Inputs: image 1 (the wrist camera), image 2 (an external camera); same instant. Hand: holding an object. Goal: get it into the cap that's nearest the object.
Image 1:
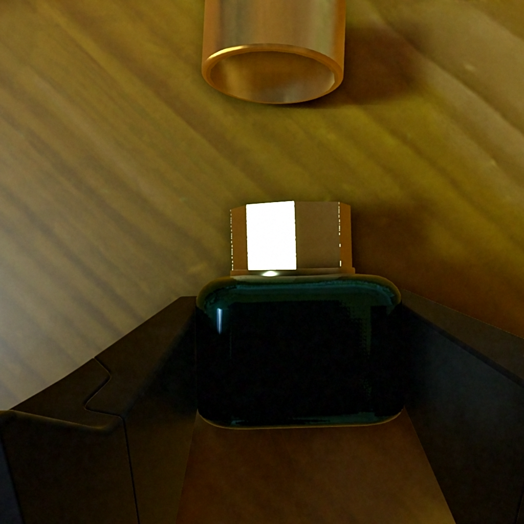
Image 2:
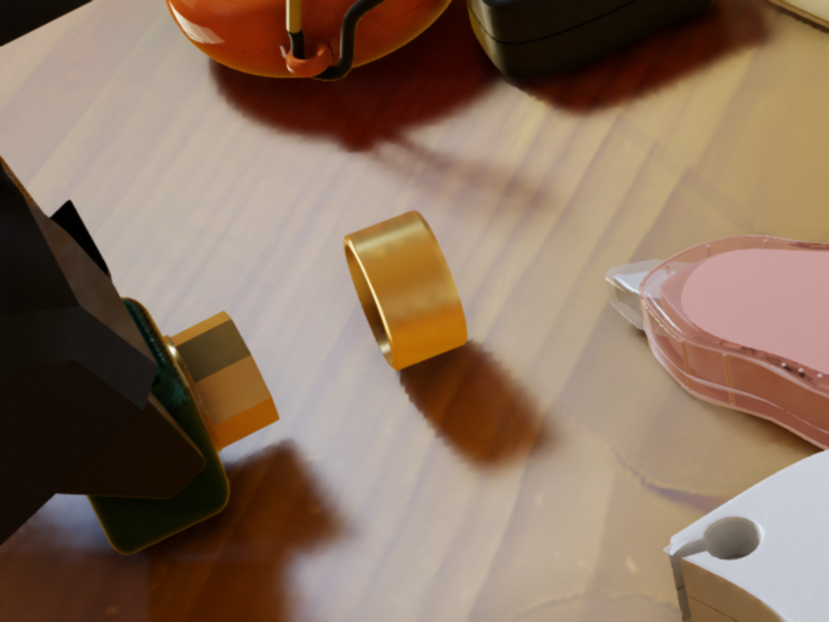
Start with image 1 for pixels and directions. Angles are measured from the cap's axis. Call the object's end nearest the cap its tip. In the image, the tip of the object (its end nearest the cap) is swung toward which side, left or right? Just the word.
left
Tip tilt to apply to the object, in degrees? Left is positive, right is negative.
-4°
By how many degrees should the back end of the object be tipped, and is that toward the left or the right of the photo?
4°, toward the left.
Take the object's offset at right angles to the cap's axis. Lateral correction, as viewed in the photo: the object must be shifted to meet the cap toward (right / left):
Left
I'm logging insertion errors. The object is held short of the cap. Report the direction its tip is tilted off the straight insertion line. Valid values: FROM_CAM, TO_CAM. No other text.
TO_CAM
